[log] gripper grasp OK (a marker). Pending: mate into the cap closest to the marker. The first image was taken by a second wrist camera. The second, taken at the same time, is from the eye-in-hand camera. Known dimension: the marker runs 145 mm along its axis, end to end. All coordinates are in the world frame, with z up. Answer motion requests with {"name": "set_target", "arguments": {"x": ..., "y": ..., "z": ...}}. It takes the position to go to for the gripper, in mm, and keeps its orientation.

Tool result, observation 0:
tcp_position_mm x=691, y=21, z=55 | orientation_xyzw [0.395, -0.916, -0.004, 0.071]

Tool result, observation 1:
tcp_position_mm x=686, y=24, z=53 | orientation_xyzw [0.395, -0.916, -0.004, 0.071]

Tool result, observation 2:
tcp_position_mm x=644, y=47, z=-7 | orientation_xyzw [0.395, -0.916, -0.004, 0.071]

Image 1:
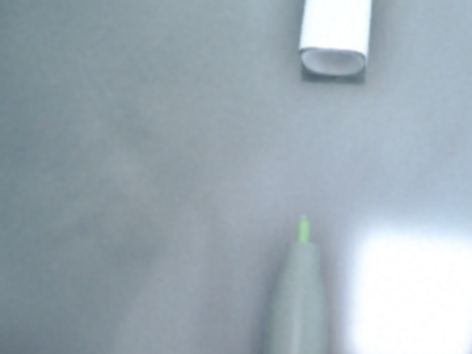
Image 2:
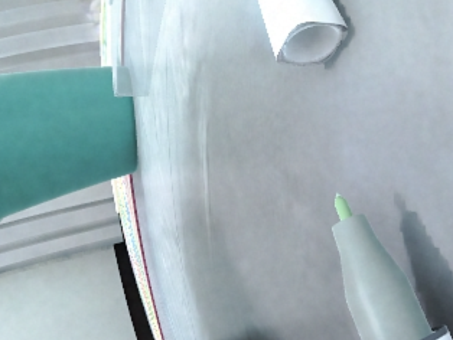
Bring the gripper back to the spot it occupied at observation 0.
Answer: {"name": "set_target", "arguments": {"x": 691, "y": 21, "z": 55}}
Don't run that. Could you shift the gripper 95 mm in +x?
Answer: {"name": "set_target", "arguments": {"x": 739, "y": 47, "z": -7}}
